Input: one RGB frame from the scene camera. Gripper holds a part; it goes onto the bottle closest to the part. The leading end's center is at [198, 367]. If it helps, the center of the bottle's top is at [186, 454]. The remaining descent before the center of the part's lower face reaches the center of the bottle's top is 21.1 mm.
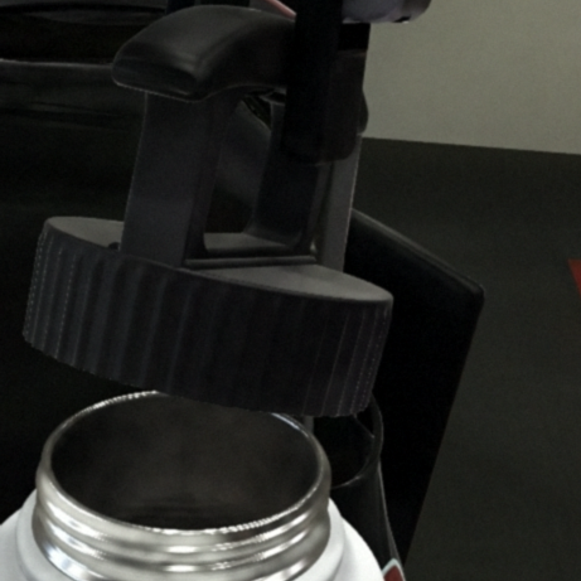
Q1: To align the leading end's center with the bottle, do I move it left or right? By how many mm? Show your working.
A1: Leading end at [198, 367], bottle at [186, 454]
Gap along the axis ≈ 21.1 mm
Pushed straight on, it lands at [193, 460]
Its miss has a component of 7.6 px right
Scale that way ≈ 5.0 px/mm
Offset = 7.6 / 5.0 = 1.5 mm
So: left, 1.5 mm
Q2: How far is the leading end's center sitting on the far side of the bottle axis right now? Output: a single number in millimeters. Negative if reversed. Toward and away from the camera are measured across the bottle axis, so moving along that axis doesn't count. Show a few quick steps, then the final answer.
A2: Leading end at [198, 367], bottle at [186, 454]
Gap along the axis ≈ 21.1 mm
Pushed straight on, it lands at [193, 460]
Its miss has a component of 5.8 px to the near side
Scale that way ≈ 2.54 px/mm
Offset = 5.8 / 2.54 = 2.3 mm
So: -2.3
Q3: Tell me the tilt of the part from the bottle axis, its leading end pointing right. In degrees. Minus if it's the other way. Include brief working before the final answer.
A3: Leading end at [198, 367]
50 mm back along its center line: [253, 117]
If it were straight, that would be at [210, 124]
The difference has a component of 44.0 px right
At about 5.38 px/mm, that's 44.0 / 5.38 = 8.2 mm
Its top leans asin(8.2 / 50) = 9° that way, so its leading end points left
So: -9
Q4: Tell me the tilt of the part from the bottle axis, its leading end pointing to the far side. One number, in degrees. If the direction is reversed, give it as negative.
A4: -17
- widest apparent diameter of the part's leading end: 352 px
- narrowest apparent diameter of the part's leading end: 61 px
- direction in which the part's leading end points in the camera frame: [-0.23, 0.97, 0.11]
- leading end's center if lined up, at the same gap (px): [190, 362]
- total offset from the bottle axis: 2.7 mm
